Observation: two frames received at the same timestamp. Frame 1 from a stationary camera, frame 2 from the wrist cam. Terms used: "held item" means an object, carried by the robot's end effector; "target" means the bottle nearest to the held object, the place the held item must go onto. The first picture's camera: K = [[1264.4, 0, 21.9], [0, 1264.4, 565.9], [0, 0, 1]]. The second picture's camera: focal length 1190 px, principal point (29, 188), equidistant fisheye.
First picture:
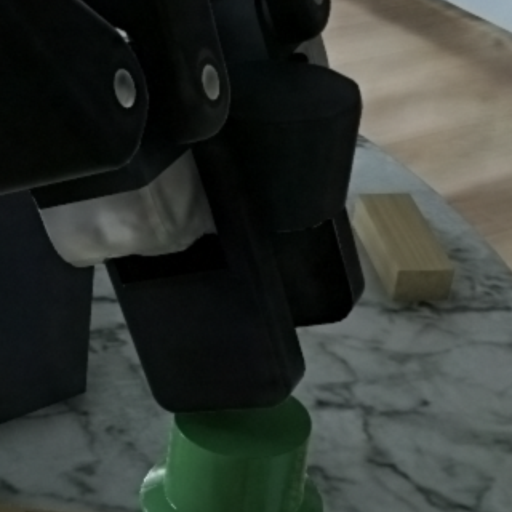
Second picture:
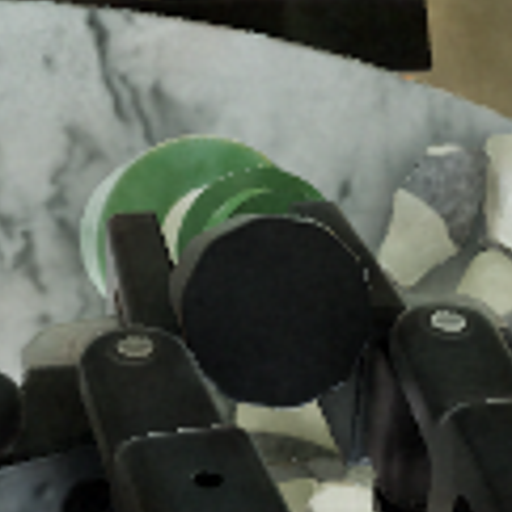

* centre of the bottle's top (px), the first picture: (242, 417)
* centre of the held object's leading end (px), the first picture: (261, 196)
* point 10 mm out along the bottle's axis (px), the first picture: (250, 358)
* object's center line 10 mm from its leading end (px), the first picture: (269, 124)
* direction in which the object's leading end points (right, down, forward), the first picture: [0.02, 0.74, 0.67]
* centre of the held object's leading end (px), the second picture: (253, 304)
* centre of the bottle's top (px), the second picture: (280, 255)
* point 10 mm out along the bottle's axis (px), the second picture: (294, 258)
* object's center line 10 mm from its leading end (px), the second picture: (269, 311)
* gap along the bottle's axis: 29 mm
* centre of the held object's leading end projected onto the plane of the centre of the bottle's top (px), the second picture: (219, 291)
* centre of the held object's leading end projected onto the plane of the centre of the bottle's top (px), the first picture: (238, 376)

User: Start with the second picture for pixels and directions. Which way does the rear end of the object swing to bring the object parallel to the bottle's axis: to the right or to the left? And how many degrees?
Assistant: 0°

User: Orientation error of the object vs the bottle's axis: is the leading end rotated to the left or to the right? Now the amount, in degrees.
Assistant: 0°

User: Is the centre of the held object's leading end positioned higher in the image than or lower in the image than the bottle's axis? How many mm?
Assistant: 5 mm lower
